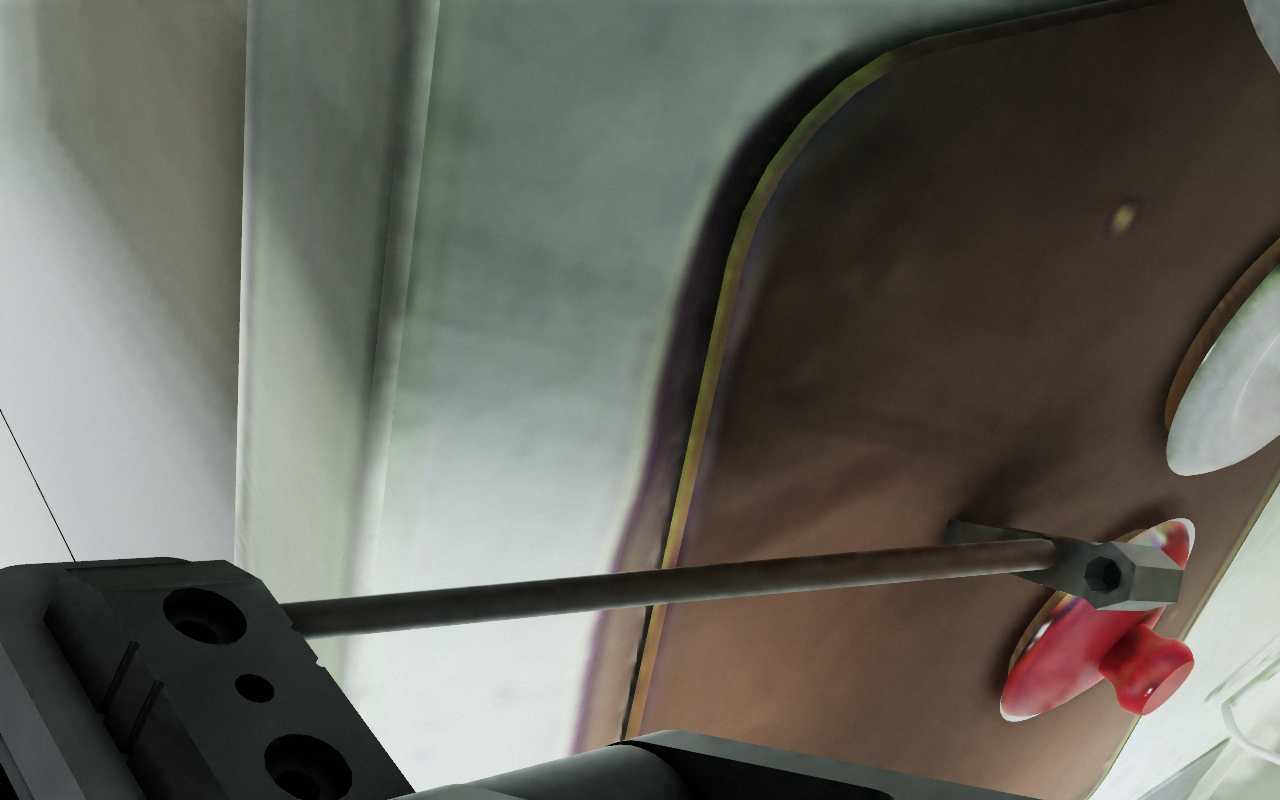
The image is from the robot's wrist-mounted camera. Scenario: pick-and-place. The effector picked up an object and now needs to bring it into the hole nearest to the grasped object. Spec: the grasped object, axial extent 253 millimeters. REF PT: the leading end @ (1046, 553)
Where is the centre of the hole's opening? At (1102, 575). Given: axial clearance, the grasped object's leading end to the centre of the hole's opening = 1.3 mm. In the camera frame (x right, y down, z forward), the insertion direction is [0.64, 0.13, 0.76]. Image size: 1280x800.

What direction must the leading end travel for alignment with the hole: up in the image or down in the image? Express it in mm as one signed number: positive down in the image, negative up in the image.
+3.5

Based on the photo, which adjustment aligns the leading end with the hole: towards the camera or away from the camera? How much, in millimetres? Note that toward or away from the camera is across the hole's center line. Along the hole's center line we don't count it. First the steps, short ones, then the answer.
Leading end at (1046, 553), hole at (1102, 575)
Gap along the axis ≈ 1.3 mm
Pushed straight in, it lands at (1049, 553)
Its miss has a component of 54.6 px away from the camera
Scale that way ≈ 4.66 px/mm
Offset = 54.6 / 4.66 = 11.7 mm
Answer: towards, 11.7 mm

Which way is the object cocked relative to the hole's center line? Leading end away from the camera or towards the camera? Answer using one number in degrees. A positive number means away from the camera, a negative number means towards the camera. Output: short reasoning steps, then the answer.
If it were straight, the object would be seen about 23° from end-on
It's seen about 22° from end-on
Its tail end leans 23 - 22 = 1° towards the camera, so its leading end points away from the camera
Answer: +1
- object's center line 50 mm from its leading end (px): (941, 563)
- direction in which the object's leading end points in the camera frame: [0.63, 0.05, 0.78]
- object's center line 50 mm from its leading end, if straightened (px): (937, 541)
